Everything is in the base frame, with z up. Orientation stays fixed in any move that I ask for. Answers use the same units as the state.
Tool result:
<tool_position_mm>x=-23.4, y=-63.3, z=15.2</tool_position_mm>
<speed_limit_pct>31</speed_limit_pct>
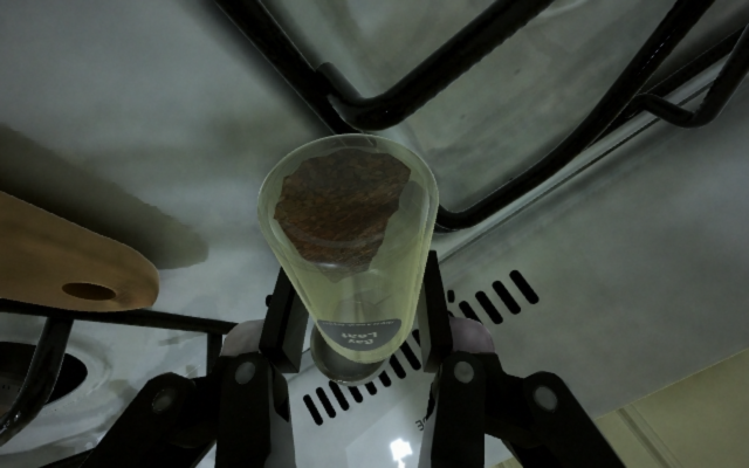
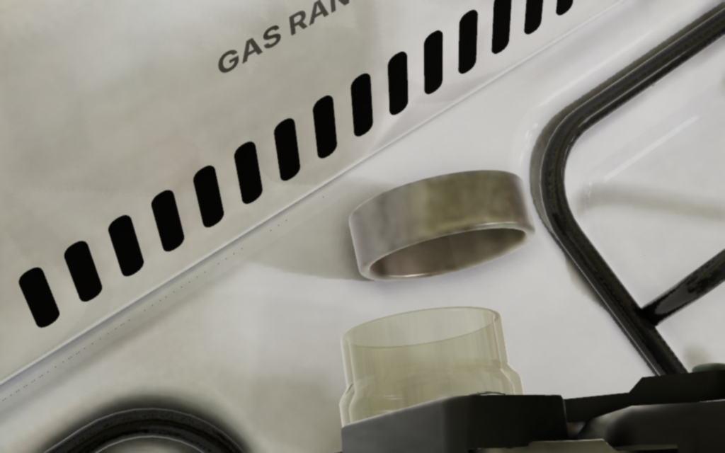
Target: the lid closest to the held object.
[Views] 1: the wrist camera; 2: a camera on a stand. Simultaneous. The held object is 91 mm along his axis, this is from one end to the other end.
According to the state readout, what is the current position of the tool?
x=-23.4, y=-63.3, z=15.2
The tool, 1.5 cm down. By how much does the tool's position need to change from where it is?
x=0.0, y=0.0, z=-15.0
